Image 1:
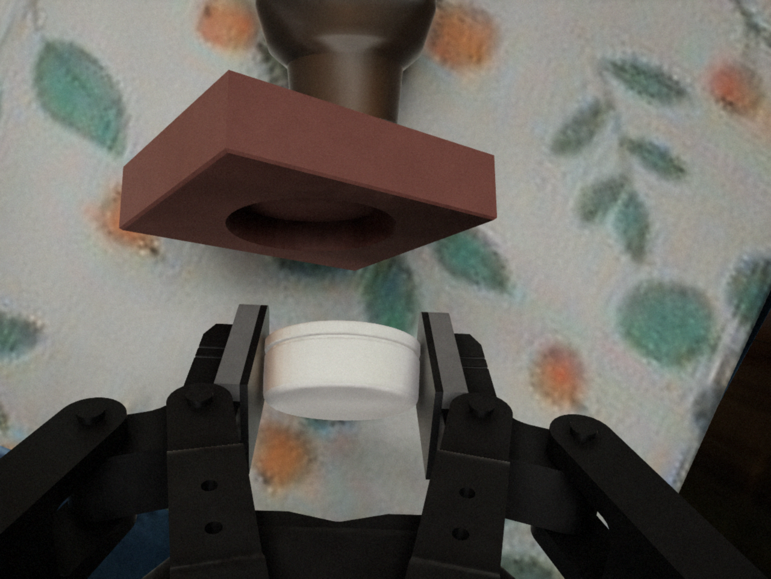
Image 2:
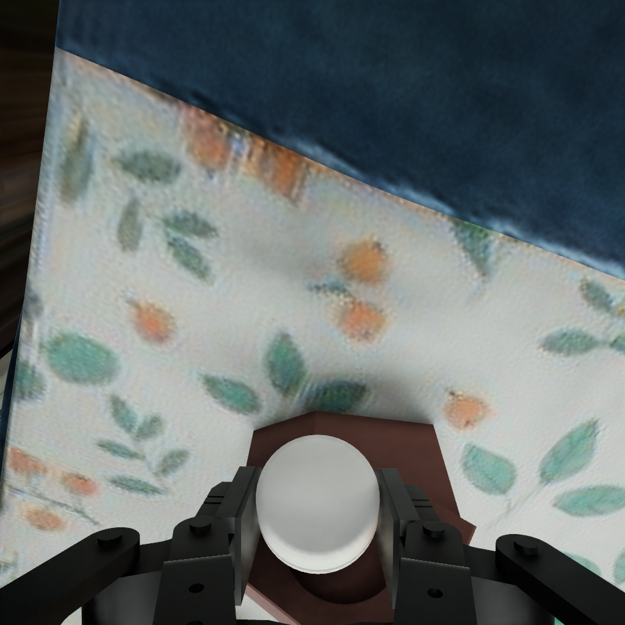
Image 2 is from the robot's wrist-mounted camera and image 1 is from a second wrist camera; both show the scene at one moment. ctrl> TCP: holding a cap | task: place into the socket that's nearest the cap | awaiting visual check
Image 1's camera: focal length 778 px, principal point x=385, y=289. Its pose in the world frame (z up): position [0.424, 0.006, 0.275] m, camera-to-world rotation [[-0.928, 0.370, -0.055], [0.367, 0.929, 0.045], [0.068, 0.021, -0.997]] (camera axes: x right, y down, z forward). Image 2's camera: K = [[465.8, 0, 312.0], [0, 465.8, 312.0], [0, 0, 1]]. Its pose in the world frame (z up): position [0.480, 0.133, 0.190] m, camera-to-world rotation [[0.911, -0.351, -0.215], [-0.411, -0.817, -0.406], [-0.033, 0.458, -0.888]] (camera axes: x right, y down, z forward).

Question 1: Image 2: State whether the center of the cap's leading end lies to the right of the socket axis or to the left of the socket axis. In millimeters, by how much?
Left, 8 mm

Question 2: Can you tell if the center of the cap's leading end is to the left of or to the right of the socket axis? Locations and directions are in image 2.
Left
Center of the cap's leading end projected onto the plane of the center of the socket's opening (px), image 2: x=321, y=547

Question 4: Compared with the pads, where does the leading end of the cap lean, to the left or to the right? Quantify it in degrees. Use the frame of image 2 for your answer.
Right, 1 degree
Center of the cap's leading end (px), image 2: x=318, y=506

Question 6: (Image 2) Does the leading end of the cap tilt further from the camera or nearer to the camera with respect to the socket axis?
Further

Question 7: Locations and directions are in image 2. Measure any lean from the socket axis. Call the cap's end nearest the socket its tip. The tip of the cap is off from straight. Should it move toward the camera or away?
toward
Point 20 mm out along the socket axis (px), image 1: x=311, y=304
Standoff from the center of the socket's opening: 31 mm

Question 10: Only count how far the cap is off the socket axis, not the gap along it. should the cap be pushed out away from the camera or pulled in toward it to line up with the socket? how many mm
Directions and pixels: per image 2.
pushed out away from the camera, 3 mm

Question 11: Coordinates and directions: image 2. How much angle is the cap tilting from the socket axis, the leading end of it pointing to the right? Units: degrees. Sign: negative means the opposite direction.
-1

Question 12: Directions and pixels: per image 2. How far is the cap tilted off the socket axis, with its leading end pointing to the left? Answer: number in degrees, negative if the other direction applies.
+1
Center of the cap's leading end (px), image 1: x=342, y=346
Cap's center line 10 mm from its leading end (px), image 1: x=341, y=386
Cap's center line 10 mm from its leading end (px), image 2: x=317, y=496
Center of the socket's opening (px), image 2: x=342, y=536
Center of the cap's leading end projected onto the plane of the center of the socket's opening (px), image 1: x=342, y=223
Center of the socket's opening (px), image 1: x=312, y=227

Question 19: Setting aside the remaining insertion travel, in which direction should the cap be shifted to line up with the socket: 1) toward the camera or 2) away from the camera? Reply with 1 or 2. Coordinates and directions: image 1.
2

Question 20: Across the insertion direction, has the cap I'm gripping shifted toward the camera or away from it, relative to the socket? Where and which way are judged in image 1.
It has shifted toward the camera.
